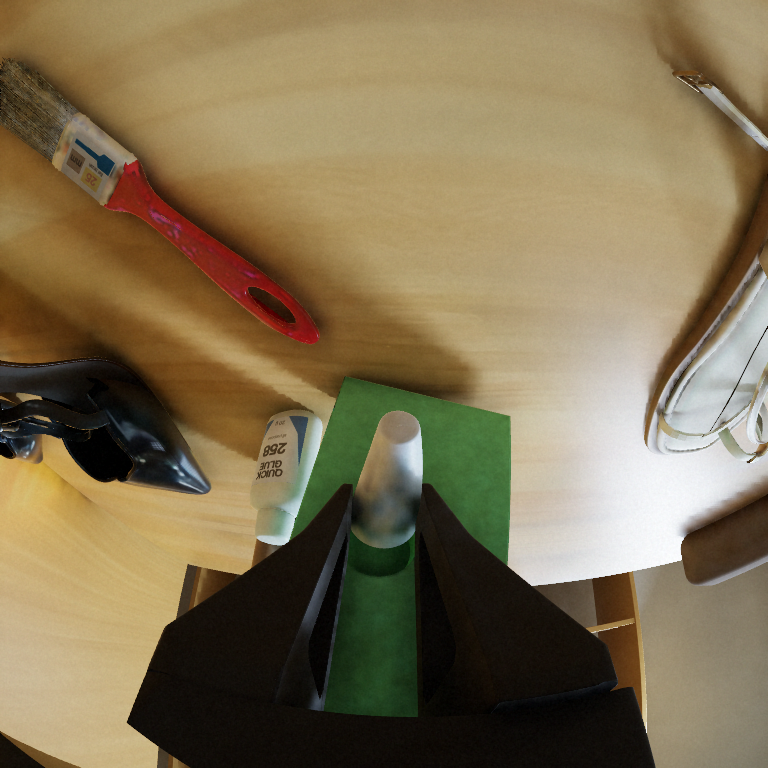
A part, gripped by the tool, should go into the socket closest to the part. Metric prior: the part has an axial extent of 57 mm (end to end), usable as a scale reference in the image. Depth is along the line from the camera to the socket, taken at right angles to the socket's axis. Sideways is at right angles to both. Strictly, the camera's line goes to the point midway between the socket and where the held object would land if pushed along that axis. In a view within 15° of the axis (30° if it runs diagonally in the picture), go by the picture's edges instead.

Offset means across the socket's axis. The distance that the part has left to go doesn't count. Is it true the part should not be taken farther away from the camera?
Yes
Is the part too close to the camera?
No.
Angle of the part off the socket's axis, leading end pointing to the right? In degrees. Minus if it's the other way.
+4
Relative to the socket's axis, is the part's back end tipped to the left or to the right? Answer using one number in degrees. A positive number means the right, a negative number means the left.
-4
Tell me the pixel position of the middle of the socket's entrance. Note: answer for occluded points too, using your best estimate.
(377, 539)
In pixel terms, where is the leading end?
(382, 518)
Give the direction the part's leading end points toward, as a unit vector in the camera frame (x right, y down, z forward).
[-0.07, 0.65, 0.76]
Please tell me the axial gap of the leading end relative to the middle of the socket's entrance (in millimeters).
10 mm
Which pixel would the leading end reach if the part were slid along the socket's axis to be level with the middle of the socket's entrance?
(379, 527)
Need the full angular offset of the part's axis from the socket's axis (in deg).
4°
